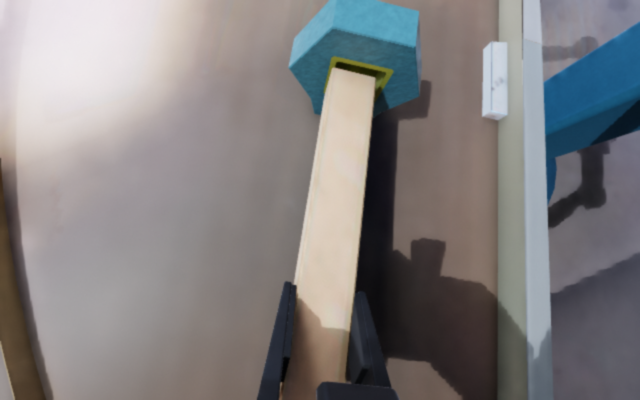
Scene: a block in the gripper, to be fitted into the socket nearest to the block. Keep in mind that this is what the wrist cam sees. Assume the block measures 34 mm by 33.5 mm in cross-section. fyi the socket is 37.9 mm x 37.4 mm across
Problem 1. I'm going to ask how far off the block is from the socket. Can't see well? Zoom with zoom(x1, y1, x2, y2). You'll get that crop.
zoom(240, 10, 460, 230)
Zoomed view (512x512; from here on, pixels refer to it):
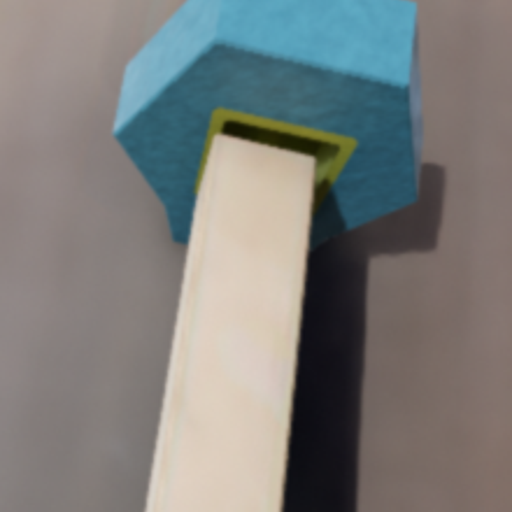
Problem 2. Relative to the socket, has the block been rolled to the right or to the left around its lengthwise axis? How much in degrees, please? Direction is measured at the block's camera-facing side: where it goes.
1° right
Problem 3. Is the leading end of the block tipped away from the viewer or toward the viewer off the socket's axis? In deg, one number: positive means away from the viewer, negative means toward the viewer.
5
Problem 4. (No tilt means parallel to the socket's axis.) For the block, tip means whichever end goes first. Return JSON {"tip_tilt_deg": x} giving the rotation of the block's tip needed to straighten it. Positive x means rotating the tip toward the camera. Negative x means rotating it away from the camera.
{"tip_tilt_deg": 5}
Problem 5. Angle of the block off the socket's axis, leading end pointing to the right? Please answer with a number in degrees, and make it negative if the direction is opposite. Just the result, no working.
-1
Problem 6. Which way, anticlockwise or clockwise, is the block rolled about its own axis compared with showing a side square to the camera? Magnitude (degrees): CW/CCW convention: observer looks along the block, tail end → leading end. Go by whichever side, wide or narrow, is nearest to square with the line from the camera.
10° clockwise
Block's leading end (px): [253, 179]
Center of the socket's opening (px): [268, 169]
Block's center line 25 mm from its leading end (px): [244, 243]
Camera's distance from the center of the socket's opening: 22.7 cm
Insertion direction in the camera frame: [0.15, -0.97, 0.19]
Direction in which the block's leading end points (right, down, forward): [0.14, -0.95, 0.28]
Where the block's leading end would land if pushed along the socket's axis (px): [254, 168]
